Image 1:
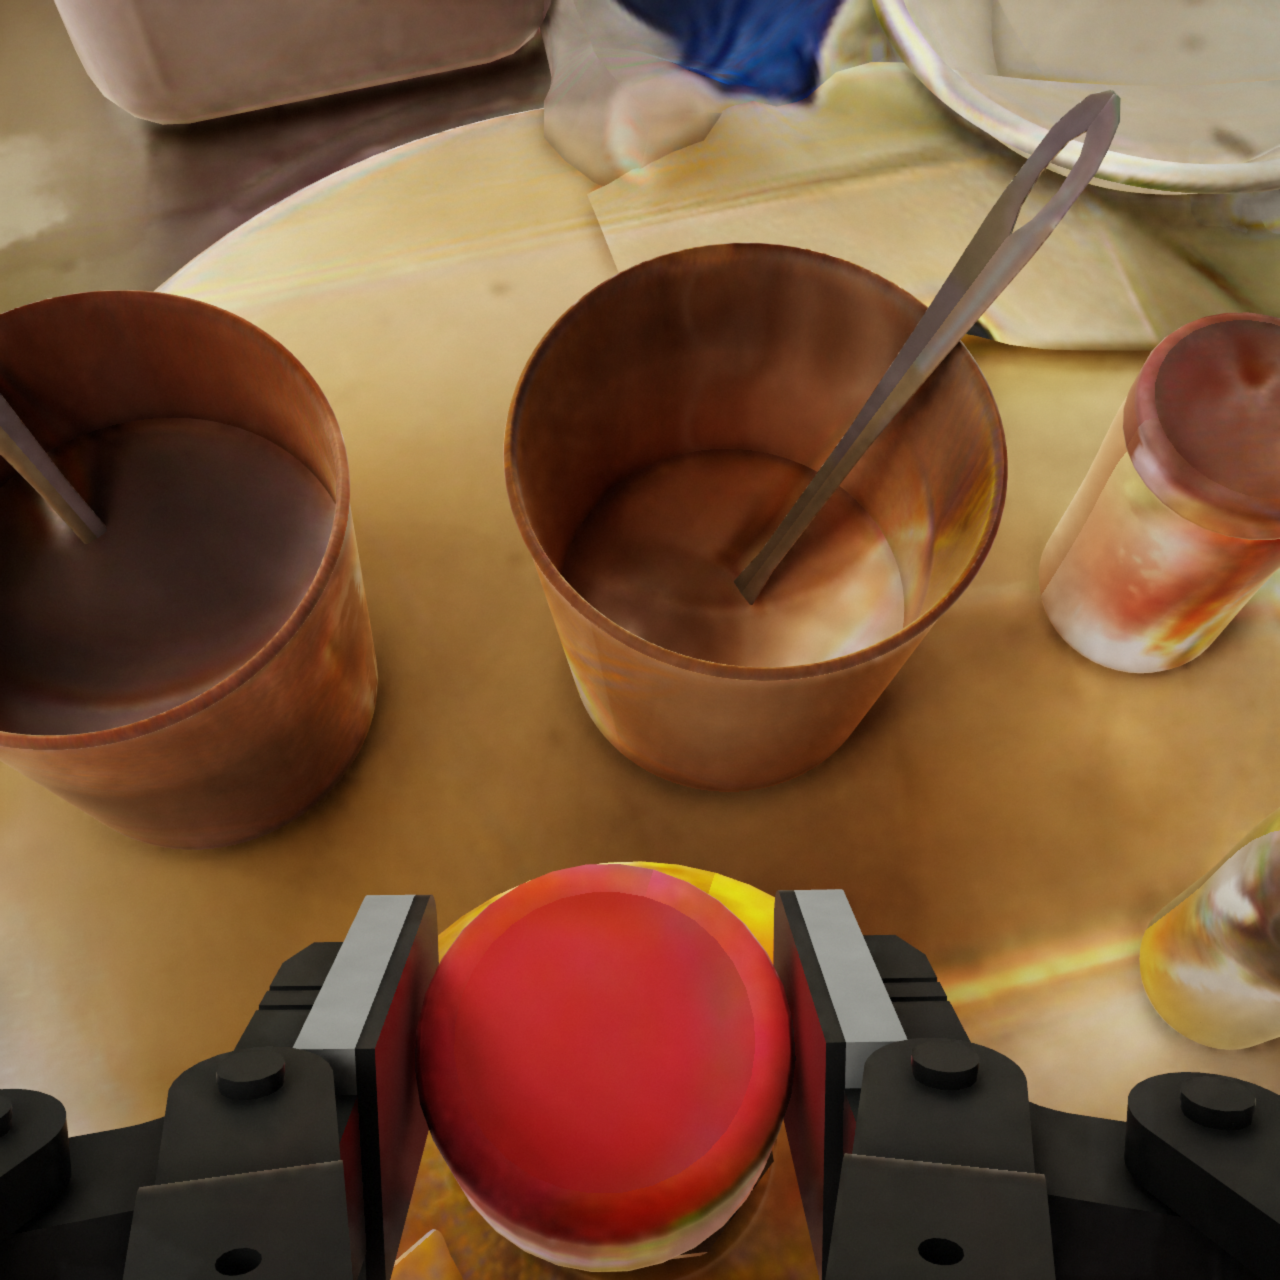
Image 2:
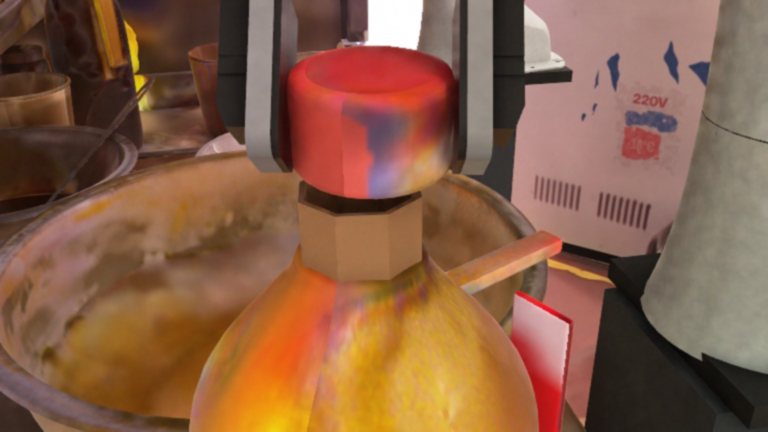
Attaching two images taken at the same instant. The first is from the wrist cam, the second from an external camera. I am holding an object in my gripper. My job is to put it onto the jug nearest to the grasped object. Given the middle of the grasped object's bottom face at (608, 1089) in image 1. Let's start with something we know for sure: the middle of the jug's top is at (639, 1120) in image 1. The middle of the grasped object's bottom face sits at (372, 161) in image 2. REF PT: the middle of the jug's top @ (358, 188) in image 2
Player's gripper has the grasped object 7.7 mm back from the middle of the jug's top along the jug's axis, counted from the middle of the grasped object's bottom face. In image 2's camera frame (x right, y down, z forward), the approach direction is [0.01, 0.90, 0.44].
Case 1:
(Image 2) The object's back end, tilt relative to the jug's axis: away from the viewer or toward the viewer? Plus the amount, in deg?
6° toward

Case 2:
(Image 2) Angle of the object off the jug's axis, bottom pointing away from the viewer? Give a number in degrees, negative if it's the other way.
+6

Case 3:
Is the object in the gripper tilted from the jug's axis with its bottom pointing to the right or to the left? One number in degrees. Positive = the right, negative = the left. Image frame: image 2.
0

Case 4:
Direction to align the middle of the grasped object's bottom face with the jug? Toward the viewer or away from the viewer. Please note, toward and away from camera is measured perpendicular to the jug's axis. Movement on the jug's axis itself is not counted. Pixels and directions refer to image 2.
Away

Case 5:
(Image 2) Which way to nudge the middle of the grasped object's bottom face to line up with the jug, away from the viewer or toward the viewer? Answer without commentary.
Away

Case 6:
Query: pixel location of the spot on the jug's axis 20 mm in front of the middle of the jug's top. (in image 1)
(642, 1097)

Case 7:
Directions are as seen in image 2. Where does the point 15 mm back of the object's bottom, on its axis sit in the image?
(371, 99)

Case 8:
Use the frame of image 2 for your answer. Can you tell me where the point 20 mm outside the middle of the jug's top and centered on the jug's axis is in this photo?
(356, 105)

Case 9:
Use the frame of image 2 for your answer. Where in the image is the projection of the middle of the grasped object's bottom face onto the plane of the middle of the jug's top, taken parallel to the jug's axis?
(372, 192)

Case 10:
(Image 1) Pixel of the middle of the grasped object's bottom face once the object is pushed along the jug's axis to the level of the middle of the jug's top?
(608, 1099)
